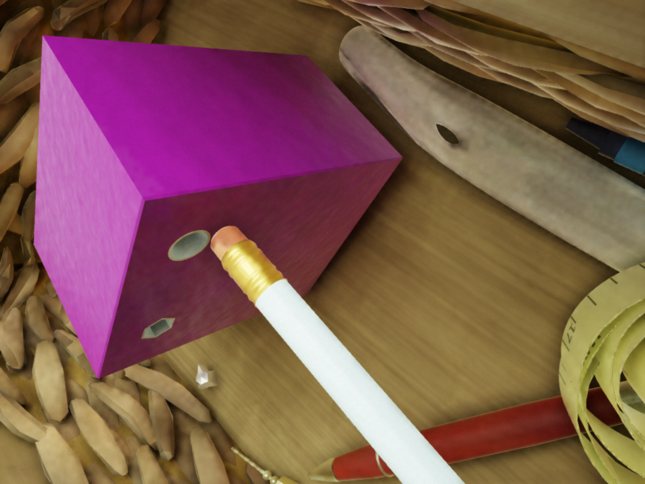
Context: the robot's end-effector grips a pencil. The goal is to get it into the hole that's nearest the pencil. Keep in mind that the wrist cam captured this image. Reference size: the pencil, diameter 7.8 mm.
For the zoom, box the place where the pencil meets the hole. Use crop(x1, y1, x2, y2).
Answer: crop(110, 120, 390, 400)
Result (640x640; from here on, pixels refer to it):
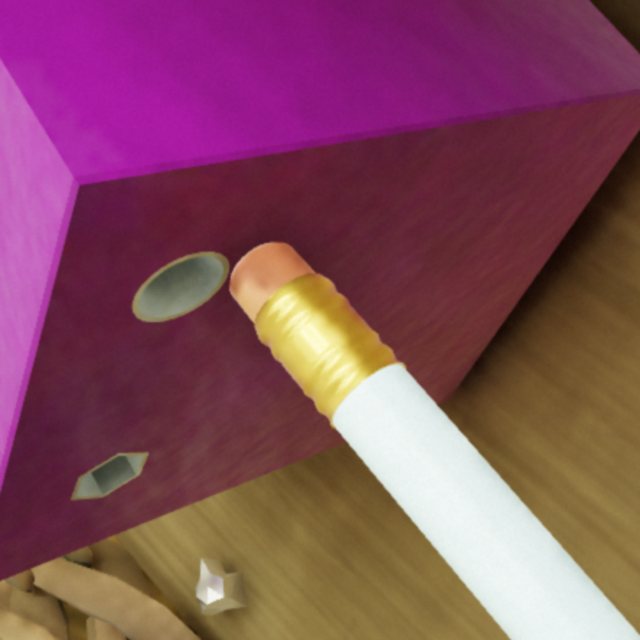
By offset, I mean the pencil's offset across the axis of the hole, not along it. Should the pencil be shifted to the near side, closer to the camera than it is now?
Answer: No
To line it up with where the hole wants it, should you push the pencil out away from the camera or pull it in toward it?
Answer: Push out
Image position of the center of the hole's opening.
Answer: [182, 287]
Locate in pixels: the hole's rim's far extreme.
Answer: [195, 305]
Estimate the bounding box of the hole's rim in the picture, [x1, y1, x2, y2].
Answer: [138, 256, 223, 317]
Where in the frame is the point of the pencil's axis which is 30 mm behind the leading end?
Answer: [479, 525]
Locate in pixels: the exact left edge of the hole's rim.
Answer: [141, 312]
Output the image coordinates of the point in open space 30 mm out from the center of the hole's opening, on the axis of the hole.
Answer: [349, 550]
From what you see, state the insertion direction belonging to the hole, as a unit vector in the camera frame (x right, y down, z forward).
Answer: [-0.57, -0.74, 0.36]
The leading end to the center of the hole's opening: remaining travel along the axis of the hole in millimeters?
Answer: 6.2 mm
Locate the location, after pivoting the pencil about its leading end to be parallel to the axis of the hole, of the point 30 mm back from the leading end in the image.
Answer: [449, 549]
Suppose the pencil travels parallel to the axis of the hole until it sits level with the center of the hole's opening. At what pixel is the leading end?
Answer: [222, 213]
